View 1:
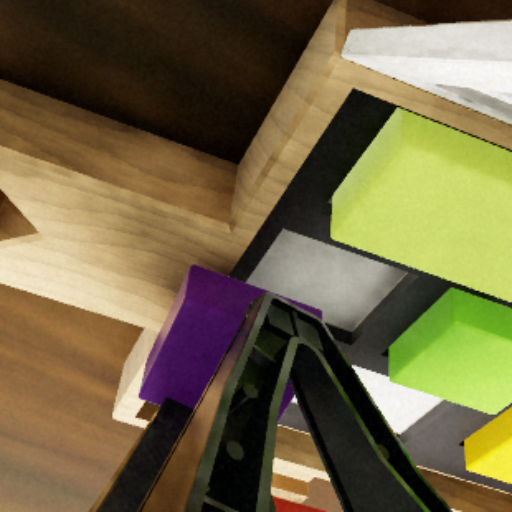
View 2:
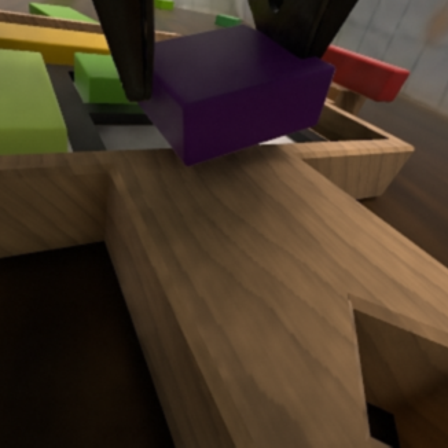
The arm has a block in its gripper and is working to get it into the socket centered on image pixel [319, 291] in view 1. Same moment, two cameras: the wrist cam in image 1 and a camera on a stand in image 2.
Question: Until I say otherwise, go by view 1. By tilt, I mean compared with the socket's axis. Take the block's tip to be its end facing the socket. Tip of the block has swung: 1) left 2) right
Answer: 1
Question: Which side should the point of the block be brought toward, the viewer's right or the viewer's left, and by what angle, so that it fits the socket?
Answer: The viewer's right, 2.6°
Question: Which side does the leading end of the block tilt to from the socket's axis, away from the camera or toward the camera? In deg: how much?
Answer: away, 15.5 deg
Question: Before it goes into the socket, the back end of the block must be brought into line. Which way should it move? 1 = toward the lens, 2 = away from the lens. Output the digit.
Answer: 2
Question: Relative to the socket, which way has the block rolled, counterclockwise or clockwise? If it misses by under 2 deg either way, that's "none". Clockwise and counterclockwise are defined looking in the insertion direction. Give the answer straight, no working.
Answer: none
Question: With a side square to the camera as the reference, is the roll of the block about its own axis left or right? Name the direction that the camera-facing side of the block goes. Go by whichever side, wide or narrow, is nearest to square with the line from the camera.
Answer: right
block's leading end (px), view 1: (232, 334)
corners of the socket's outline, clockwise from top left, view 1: (282, 228), (419, 275), (351, 345), (228, 306)
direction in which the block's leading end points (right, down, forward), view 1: [0.06, -0.52, 0.85]
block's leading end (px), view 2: (217, 112)
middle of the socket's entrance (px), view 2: (157, 136)
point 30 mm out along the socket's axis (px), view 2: (179, 1)
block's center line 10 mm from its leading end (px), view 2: (220, 61)
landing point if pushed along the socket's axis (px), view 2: (201, 168)
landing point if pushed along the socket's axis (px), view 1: (240, 280)
